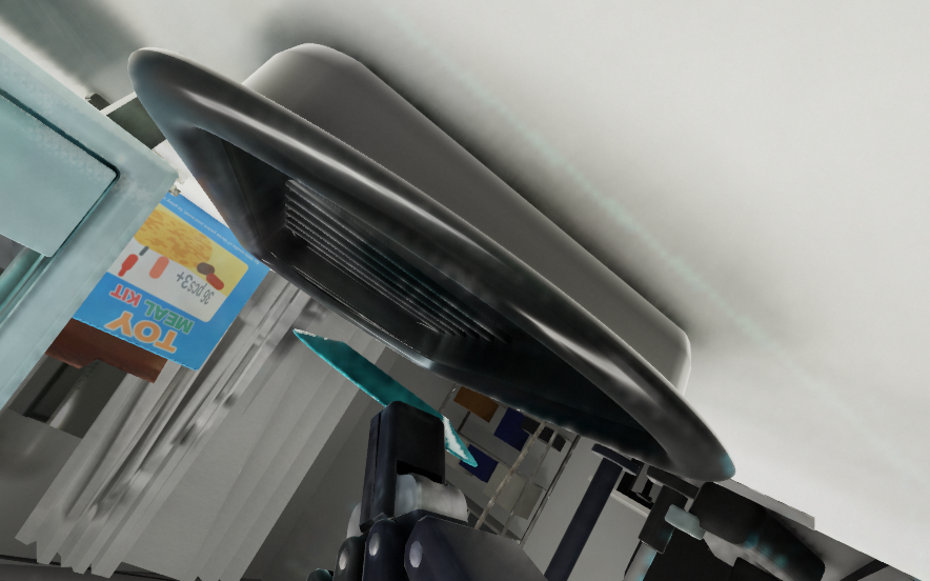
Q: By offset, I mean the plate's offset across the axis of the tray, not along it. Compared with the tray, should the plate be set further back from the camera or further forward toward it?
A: Further forward
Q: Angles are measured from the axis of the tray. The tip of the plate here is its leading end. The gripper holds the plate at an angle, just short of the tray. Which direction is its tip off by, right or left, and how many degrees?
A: Right, 5 degrees
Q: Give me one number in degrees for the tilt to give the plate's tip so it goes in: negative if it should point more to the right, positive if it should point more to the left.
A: +5°
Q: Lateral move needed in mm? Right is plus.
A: -23.1 mm
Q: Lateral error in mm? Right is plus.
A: 23.1 mm
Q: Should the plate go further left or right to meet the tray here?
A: left
